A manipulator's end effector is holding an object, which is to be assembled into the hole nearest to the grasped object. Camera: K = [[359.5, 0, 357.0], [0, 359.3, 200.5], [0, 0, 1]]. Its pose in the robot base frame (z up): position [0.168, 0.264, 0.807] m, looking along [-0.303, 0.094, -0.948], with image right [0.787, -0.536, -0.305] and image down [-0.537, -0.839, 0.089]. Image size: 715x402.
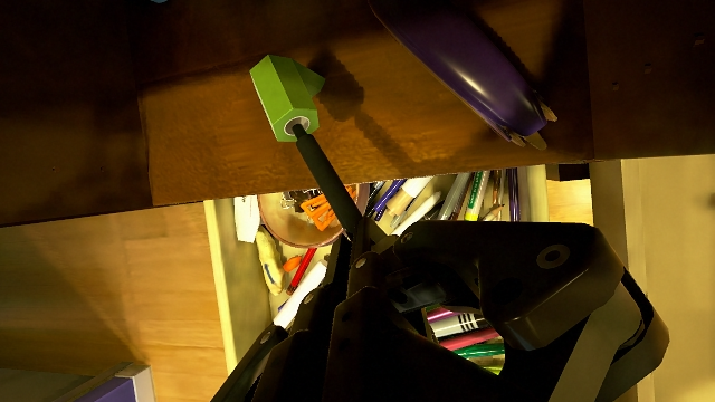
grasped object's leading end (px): (296, 127)
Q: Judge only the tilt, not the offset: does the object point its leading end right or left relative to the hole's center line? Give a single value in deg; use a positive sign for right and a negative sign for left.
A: -4.9
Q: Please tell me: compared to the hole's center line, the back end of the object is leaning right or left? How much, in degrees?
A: 4.9 degrees right
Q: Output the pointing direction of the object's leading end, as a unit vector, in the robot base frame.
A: [-0.08, 0.95, -0.29]
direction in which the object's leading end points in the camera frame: [-0.48, -0.78, 0.39]
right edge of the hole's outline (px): (308, 121)
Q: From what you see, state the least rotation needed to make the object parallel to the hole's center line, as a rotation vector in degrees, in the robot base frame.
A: [-2, -1, -4]
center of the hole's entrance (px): (297, 126)
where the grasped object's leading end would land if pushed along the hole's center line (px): (296, 126)
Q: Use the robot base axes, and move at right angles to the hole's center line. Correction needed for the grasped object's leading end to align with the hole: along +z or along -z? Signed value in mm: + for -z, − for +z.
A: 0
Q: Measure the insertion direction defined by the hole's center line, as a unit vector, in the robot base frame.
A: [0.00, 0.94, -0.33]
